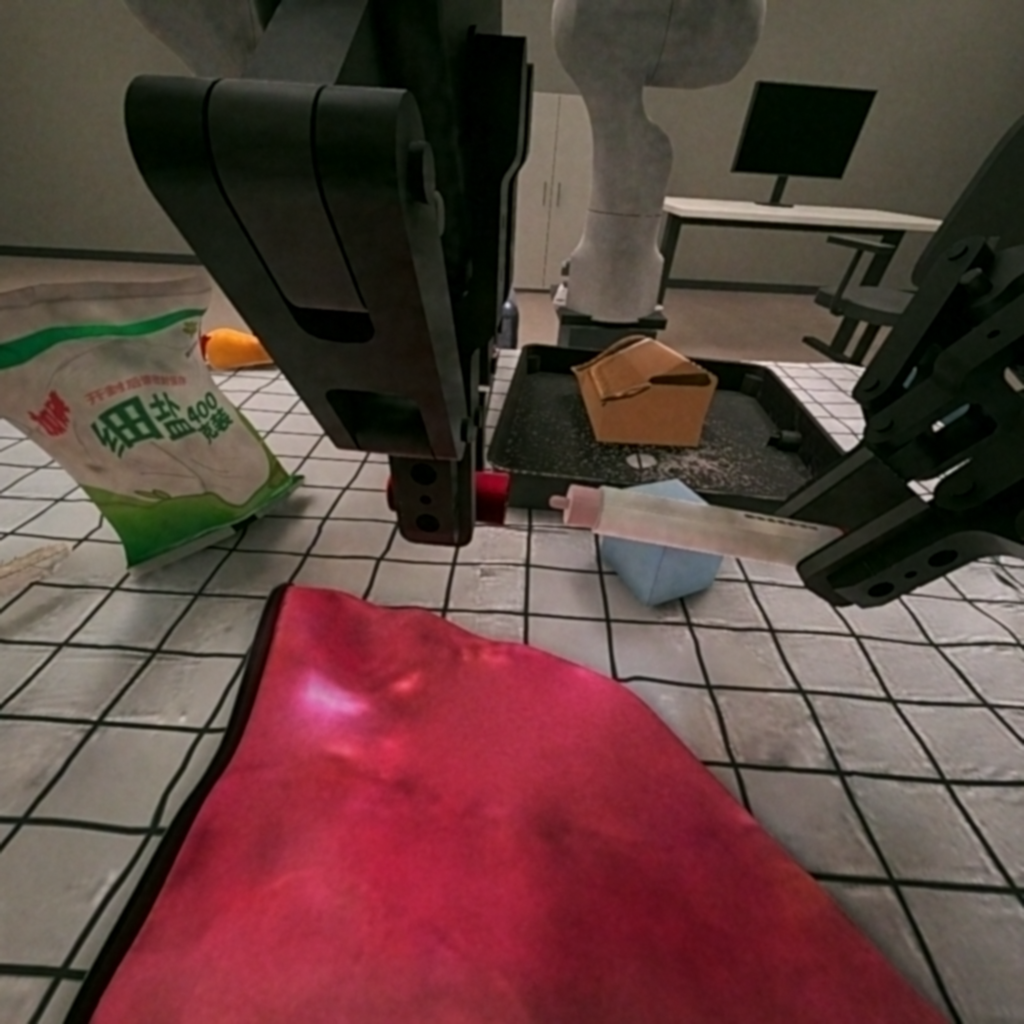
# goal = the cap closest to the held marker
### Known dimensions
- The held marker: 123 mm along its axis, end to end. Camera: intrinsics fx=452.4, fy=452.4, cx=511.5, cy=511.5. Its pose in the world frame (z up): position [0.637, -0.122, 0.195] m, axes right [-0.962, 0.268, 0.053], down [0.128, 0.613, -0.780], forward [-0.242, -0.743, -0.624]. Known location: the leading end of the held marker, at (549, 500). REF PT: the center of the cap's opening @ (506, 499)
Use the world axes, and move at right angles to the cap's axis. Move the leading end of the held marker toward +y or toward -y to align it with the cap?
+y
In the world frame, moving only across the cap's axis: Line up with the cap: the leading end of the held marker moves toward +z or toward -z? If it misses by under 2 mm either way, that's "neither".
neither
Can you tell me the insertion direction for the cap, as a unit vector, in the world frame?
[0.94, -0.34, 0.00]
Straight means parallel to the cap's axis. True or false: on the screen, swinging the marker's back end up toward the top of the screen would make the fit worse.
False
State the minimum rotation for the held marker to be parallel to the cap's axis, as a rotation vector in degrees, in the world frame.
[2, 6, 0]
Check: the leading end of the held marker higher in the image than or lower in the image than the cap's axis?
higher
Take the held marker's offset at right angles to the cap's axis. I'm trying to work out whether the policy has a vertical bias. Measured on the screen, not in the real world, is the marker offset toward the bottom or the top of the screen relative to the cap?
Top
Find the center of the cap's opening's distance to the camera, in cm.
14.2 cm
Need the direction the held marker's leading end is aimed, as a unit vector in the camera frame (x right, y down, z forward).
[-0.98, -0.17, -0.05]
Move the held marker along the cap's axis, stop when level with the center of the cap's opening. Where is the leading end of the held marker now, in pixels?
(507, 496)
